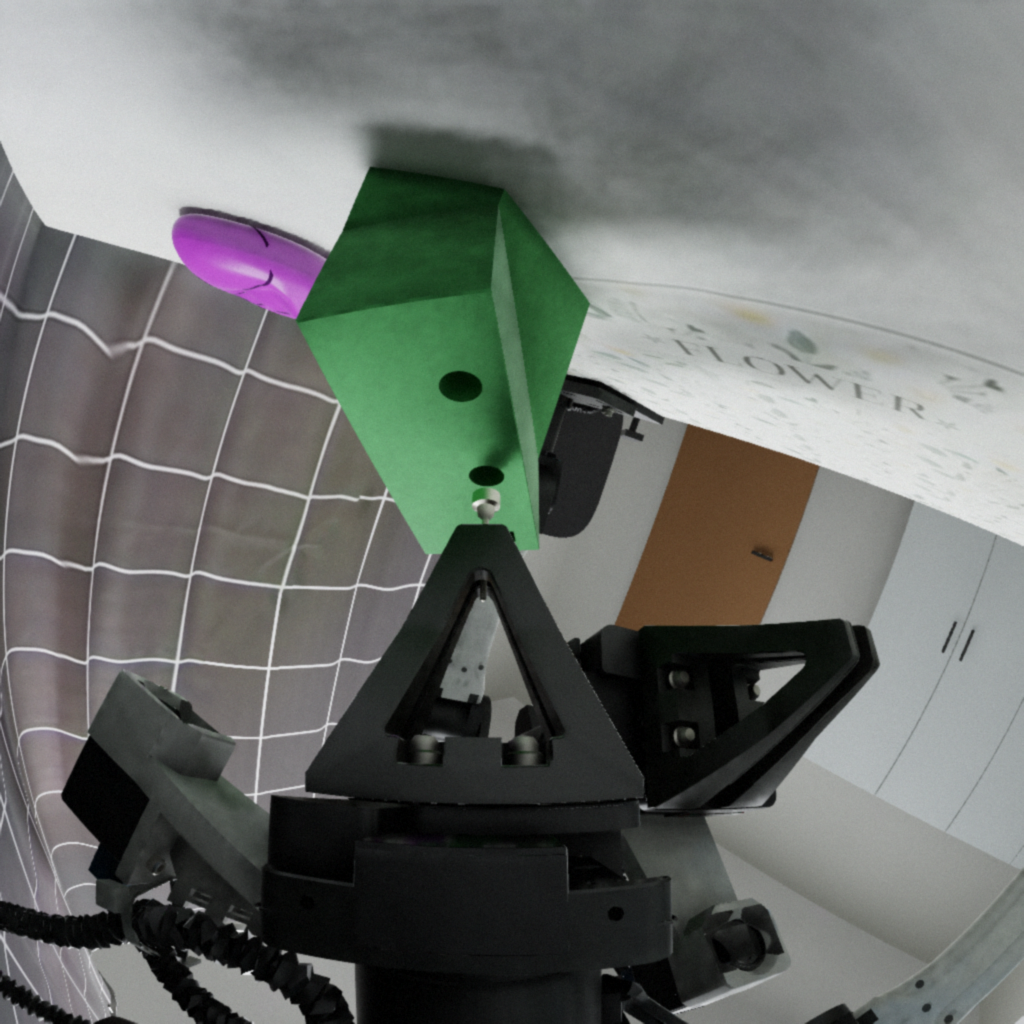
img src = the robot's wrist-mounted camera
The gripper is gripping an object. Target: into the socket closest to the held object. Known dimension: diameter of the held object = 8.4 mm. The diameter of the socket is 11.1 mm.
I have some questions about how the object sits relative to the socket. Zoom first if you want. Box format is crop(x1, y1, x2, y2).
crop(430, 450, 530, 550)
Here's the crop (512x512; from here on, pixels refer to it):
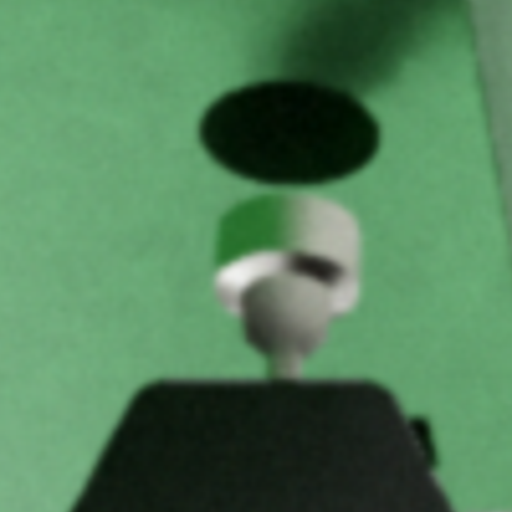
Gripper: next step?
Move the object 2 mm away from the camera. Then push it straight in.
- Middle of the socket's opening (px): (289, 135)
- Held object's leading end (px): (288, 233)
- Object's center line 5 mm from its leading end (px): (286, 305)
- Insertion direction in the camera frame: [0.02, -0.85, 0.52]
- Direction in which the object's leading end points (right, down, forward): [0.00, -0.85, 0.52]
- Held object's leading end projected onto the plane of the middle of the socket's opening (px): (294, 120)
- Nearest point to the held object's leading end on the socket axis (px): (283, 247)
